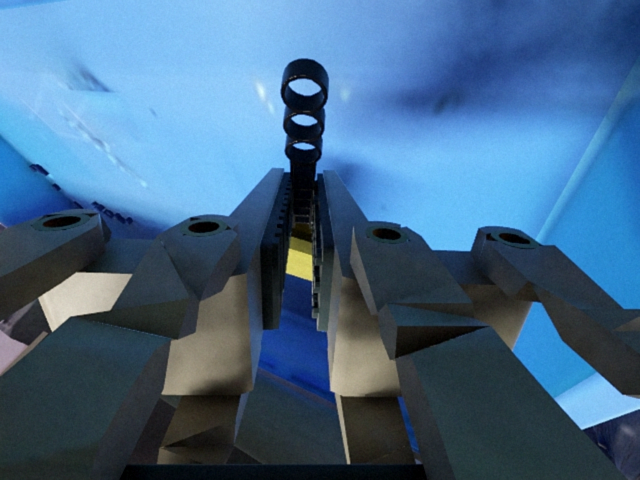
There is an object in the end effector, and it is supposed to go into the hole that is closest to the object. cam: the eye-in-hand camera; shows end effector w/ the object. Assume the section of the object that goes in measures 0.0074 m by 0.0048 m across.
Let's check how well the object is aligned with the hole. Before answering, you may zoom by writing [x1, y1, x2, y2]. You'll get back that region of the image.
[260, 160, 360, 260]
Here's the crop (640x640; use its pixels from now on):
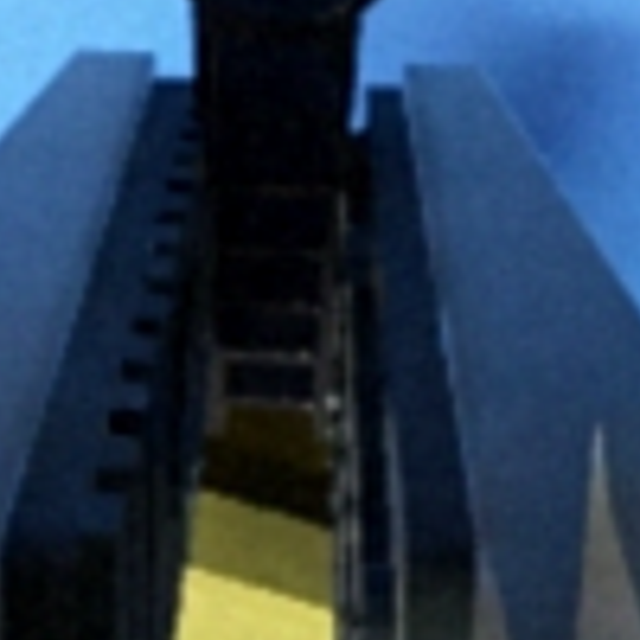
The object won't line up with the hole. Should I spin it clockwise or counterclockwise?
Spin it 14° clockwise.
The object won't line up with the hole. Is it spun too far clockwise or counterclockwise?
It's spun 14° too far counterclockwise.
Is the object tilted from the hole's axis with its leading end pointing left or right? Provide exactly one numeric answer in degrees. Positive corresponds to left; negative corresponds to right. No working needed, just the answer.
0
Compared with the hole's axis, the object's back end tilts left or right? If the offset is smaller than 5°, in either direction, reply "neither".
neither
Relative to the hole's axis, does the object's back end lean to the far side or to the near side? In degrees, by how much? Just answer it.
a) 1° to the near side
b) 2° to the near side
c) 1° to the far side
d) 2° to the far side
d
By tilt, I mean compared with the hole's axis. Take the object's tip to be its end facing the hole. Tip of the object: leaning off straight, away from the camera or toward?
Toward
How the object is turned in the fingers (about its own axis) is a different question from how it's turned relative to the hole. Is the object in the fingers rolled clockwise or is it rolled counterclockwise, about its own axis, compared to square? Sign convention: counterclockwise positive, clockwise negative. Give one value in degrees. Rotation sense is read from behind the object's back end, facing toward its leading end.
-2
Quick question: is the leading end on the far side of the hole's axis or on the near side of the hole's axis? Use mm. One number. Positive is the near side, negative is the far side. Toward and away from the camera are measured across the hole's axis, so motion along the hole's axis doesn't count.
-0.5
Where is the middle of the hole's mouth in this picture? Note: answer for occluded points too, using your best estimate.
(265, 431)
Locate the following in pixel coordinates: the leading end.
(270, 402)
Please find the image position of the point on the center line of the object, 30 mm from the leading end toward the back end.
(276, 131)
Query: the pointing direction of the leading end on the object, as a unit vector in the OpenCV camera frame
[-0.06, 0.38, 0.92]
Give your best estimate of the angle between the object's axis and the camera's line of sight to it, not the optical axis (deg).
26°
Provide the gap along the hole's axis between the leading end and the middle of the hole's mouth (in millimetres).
3.6 mm
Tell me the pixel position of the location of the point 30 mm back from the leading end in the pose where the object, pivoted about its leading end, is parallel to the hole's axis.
(277, 154)
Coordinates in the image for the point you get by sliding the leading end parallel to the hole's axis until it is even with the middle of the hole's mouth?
(270, 424)
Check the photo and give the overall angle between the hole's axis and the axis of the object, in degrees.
2°
